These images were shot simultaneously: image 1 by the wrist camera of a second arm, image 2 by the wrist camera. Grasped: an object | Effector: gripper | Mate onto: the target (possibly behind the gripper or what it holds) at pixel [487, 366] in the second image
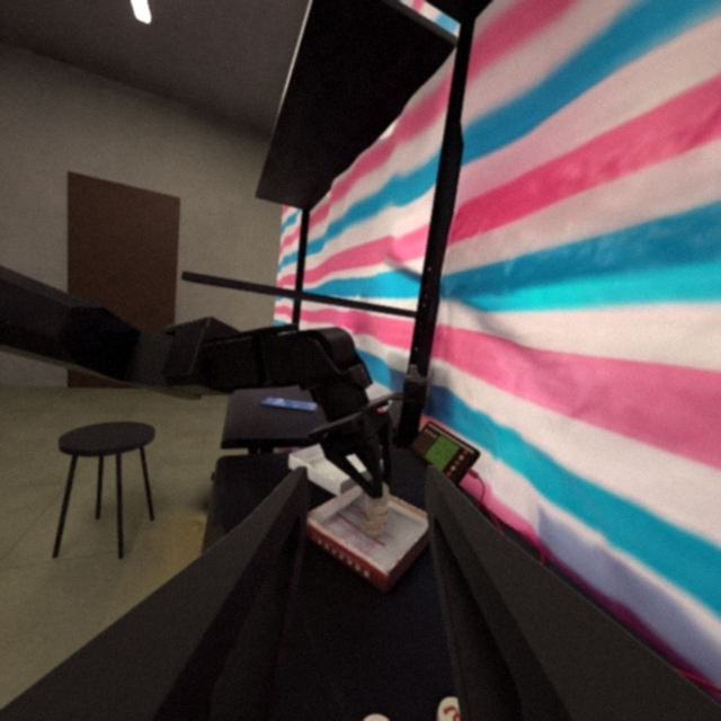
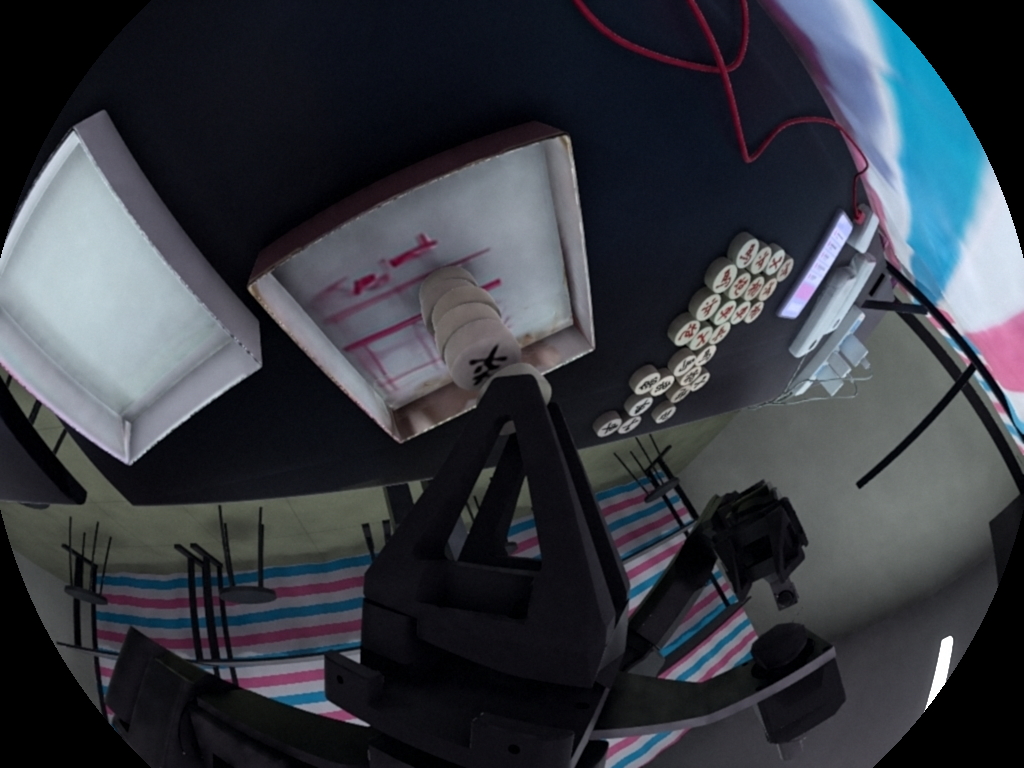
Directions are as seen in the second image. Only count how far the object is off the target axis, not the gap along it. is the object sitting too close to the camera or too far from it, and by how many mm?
too far from the camera, 11.0 mm
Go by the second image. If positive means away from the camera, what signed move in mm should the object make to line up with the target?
-11.0 mm
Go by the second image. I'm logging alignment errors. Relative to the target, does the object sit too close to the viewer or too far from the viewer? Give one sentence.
It sits too far from the viewer.
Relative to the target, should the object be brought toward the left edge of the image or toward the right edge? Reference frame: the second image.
It should be brought toward the left edge.
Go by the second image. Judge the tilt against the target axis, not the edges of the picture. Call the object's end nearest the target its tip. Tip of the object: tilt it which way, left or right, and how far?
11° to the right
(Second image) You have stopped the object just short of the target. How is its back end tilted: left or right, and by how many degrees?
Right, 11°
